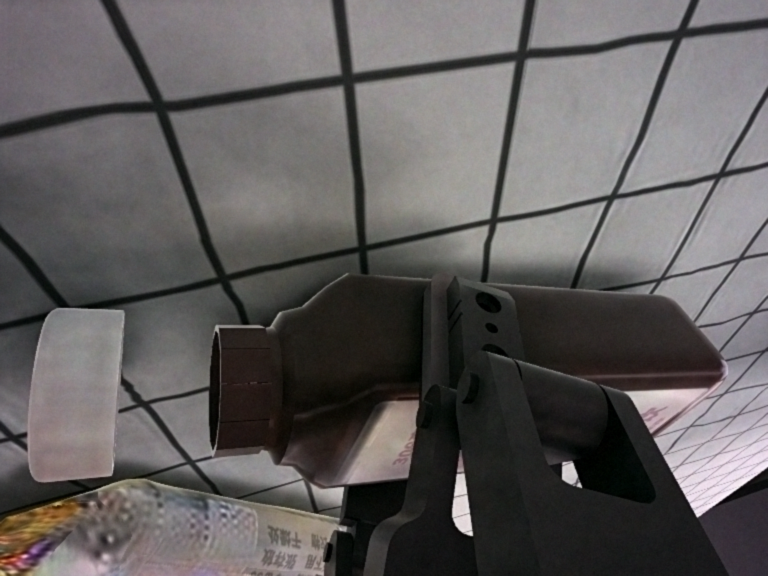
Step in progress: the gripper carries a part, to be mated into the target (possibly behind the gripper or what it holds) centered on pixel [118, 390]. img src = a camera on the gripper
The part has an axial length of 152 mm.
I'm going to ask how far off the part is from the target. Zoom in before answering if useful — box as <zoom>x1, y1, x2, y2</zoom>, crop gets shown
<zoom>90, 106, 560, 576</zoom>
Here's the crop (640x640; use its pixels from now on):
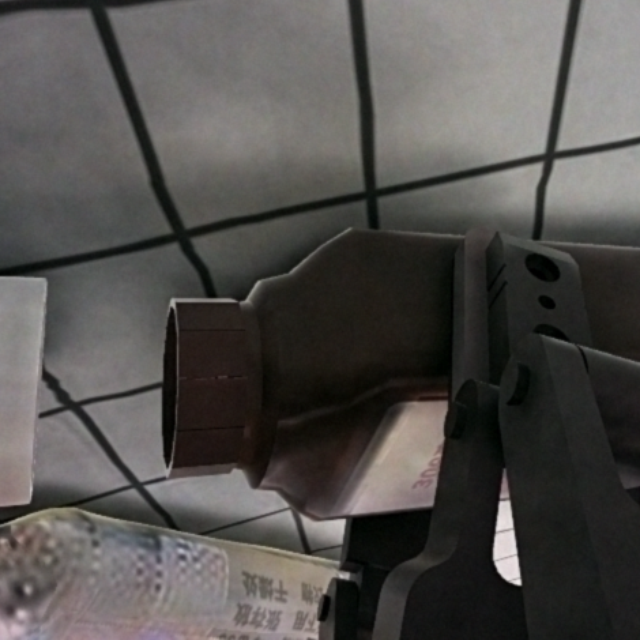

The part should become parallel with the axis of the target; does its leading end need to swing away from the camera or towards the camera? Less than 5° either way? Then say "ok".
ok
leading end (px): (168, 385)
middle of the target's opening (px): (38, 387)
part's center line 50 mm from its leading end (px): (420, 378)
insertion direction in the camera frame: [-0.89, -0.06, -0.45]
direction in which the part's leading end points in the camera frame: [-0.92, -0.05, -0.40]
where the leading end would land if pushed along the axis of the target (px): (38, 389)
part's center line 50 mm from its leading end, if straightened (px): (414, 378)
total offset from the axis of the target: 0.0037 m
